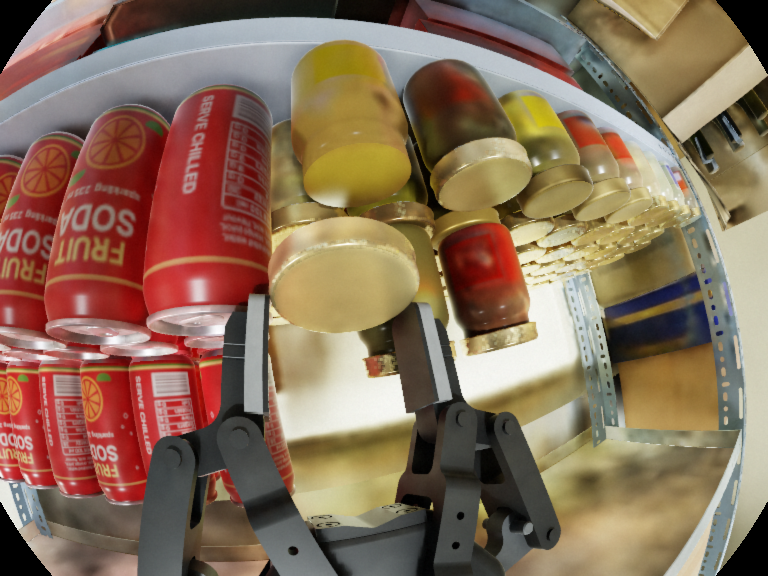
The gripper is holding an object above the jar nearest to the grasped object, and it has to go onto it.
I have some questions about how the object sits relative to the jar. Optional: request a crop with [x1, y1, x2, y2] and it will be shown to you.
[200, 60, 480, 340]
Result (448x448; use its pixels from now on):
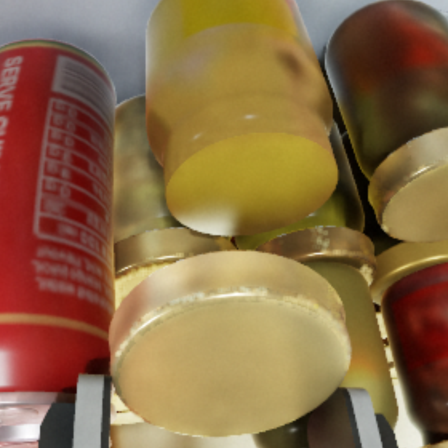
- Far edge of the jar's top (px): [256, 234]
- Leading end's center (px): [228, 340]
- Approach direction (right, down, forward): [-0.19, -0.95, 0.24]
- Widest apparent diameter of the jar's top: 174 px
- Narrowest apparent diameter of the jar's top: 99 px
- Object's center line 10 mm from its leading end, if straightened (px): [235, 385]
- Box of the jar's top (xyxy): [165, 133, 337, 236]

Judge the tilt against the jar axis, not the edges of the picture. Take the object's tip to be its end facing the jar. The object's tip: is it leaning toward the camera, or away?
away

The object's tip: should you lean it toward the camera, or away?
toward
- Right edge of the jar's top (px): [338, 179]
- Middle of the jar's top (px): [253, 191]
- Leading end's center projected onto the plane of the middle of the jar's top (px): [207, 196]
